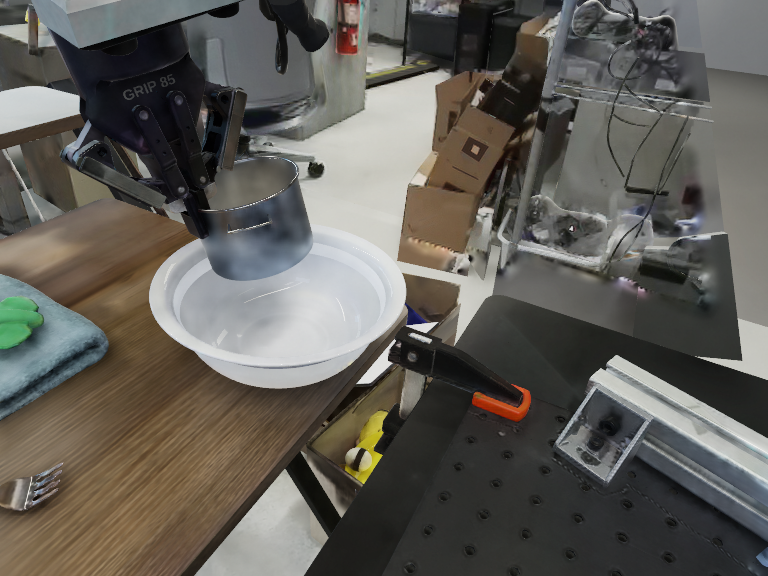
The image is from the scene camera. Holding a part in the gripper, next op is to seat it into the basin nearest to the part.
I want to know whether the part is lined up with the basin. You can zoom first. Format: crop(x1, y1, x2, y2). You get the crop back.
crop(0, 0, 440, 440)
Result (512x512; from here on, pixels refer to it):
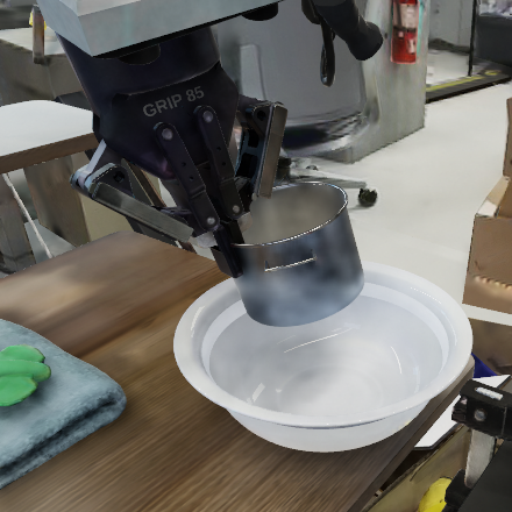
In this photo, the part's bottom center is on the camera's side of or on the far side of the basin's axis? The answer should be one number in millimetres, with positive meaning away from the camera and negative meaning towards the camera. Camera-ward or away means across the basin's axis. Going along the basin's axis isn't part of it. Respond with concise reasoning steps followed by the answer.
Bottom at x=306, y=291, basin at x=331, y=328
Gap along the axis ≈ 14.4 mm
Pushed straight in, it lands at x=307, y=308
Its miss has a component of 21.0 px away from the camera
Scale that way ≈ 0.73 px/mm
Offset = 21.0 / 0.73 = 28.8 mm
So: 28.8
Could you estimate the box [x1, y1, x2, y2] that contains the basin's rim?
[187, 264, 466, 418]
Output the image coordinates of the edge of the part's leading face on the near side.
x=306, y=325
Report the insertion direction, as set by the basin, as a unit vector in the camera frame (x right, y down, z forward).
[-0.07, 0.83, 0.56]
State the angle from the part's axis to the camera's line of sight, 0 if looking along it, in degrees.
61
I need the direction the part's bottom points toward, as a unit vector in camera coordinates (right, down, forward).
[0.15, 0.80, 0.58]
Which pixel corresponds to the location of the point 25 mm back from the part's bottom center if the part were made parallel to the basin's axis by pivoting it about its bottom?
x=304, y=261
